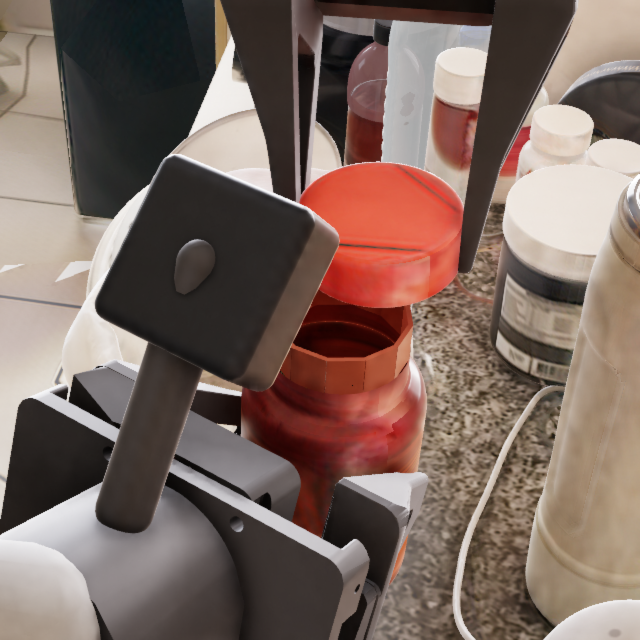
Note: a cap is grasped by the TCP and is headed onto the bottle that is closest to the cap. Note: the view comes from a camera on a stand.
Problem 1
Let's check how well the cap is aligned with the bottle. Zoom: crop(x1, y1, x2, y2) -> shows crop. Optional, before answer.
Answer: crop(220, 140, 540, 460)
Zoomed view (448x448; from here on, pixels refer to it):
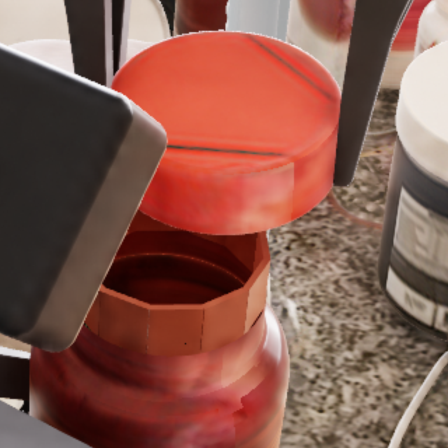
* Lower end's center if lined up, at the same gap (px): (172, 190)
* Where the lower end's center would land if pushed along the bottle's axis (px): (218, 212)
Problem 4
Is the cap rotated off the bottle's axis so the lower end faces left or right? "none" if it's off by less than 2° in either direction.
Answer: Right
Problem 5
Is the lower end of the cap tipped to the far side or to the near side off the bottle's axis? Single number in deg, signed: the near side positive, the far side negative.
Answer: -1
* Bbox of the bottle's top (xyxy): [69, 179, 269, 309]
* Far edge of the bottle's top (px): (175, 178)
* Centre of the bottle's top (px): (169, 241)
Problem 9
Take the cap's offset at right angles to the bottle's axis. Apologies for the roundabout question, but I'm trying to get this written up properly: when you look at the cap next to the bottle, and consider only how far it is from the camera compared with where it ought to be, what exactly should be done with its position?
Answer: Move it closer to the camera
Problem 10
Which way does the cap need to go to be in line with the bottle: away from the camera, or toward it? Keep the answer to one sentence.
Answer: It needs to go toward the camera.
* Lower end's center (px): (222, 160)
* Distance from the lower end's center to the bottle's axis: 14.3 mm
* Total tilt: 3°
